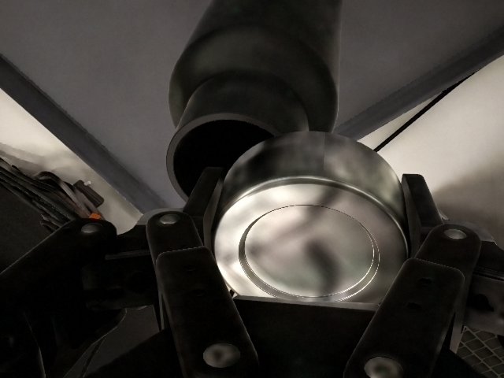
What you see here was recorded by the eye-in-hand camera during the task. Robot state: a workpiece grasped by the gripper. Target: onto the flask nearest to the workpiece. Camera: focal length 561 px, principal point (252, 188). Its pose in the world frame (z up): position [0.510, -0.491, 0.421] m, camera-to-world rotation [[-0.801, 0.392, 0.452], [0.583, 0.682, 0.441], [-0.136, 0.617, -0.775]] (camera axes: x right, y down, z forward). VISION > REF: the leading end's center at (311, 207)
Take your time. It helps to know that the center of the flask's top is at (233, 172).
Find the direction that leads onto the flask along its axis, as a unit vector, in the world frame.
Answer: [0.00, 0.00, -1.00]
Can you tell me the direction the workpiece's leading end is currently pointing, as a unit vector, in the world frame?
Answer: [0.01, -0.01, -1.00]
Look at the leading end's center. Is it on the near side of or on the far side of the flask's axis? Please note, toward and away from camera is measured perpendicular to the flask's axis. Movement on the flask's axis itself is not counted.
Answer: Near side
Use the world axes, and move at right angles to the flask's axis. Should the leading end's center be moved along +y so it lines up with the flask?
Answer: No
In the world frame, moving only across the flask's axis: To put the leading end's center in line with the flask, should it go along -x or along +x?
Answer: +x
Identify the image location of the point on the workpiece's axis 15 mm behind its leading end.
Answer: (309, 239)
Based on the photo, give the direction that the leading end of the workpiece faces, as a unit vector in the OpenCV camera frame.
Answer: [0.12, -0.62, 0.78]
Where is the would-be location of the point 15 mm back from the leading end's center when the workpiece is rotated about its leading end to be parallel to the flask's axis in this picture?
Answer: (308, 239)
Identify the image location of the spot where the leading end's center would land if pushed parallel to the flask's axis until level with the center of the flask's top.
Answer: (314, 167)
